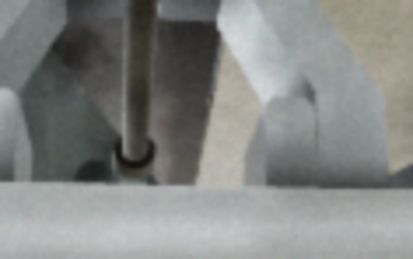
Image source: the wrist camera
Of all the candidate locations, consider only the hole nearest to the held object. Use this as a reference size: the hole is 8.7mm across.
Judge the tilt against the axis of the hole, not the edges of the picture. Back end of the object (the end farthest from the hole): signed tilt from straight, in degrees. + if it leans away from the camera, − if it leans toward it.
9°
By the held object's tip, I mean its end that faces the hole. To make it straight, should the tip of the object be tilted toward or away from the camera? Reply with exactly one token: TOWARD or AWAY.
AWAY
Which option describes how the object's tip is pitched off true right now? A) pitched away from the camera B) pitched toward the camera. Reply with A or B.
B
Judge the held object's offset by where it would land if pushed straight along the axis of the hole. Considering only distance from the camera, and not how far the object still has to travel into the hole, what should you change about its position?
Move it closer to the camera
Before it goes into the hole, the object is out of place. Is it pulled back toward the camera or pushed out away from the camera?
Pushed out
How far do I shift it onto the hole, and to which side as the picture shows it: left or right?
6.9 mm to the left
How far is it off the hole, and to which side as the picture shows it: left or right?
6.9 mm to the right
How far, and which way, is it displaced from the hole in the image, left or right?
6.9 mm right
